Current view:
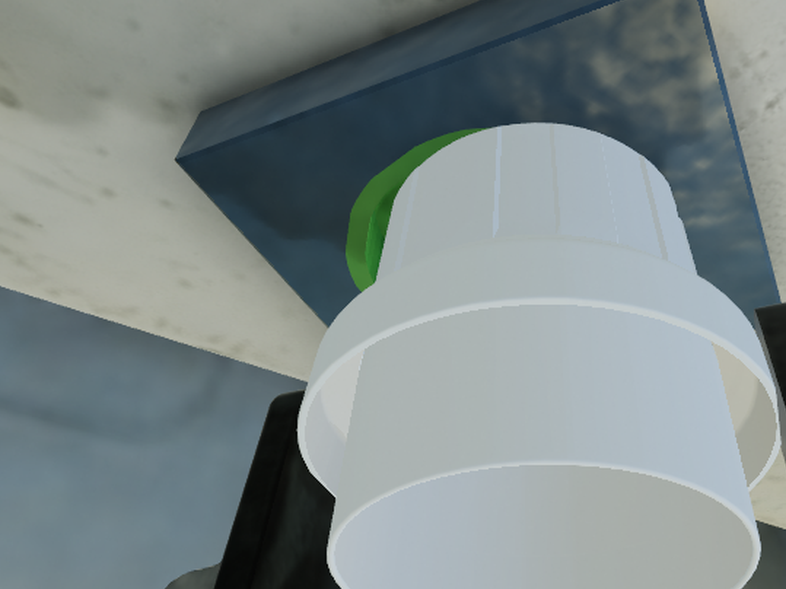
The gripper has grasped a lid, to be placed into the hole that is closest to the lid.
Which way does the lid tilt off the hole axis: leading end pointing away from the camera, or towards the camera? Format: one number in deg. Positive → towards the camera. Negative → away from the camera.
0.1

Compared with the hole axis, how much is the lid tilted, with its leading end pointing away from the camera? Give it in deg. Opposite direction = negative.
-0.1

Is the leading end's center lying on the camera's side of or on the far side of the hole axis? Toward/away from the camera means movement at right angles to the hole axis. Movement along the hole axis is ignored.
Camera's side

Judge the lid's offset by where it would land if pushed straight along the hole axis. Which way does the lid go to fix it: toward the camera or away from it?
Away from the camera, 9.4 mm.

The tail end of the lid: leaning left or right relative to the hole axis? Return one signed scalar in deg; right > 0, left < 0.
-0.9

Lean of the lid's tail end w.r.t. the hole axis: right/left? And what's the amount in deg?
Left, 0.9°
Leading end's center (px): (534, 237)
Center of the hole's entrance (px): (511, 259)
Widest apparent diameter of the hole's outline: 291 px
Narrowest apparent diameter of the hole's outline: 204 px
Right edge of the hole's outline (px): (655, 254)
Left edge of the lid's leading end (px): (390, 239)
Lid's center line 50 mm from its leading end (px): (540, 468)
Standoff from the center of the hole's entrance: 3.1 mm
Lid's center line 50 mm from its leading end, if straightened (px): (545, 468)
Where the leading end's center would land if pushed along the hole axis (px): (534, 226)
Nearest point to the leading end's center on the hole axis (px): (511, 269)
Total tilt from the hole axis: 0.9°
